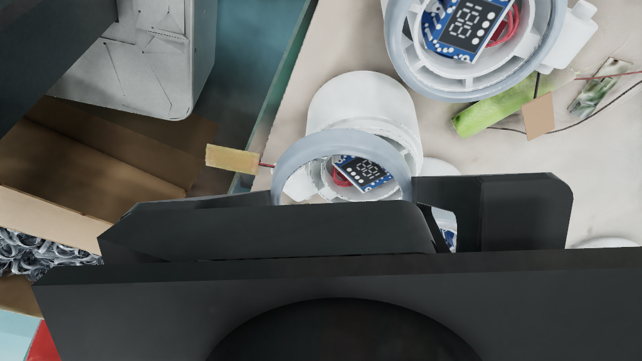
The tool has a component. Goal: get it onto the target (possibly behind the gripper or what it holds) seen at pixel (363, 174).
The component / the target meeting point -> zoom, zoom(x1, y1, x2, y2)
zoom(230, 40, 480, 290)
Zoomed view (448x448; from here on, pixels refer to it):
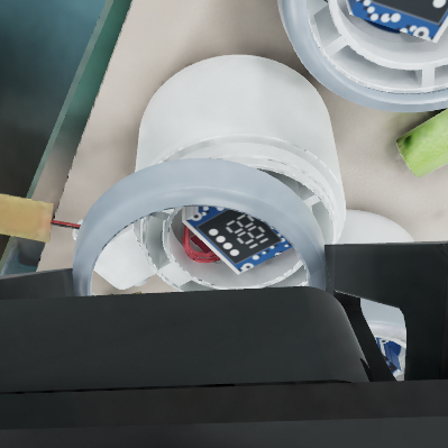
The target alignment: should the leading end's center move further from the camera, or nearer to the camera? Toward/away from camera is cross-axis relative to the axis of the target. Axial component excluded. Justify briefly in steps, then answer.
Leading end at (198, 267), target at (238, 241)
Gap along the axis ≈ 17.8 mm
Pushed straight on, it lands at (199, 217)
Its miss has a component of 24.5 px nearer to the camera
Scale that way ≈ 2.81 px/mm
Offset = 24.5 / 2.81 = 8.7 mm
So: further
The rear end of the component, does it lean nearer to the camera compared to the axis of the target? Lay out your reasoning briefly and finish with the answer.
Leading end at (198, 267)
10 mm back along its center line: (198, 294)
If it were straight, that would be at (198, 299)
The difference has a component of 4.3 px nearer to the camera
At about 2.92 px/mm, that's 4.3 / 2.92 = 1.5 mm
Its rear end leans asin(1.5 / 10) = 9° that way, so its leading end points further from the camera
So: yes
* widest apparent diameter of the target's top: 196 px
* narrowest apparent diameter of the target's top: 140 px
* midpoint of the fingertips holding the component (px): (199, 283)
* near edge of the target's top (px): (238, 163)
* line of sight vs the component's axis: 38 deg
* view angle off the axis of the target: 44 deg
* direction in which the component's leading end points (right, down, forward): [0.04, -0.59, 0.81]
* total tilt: 9 deg
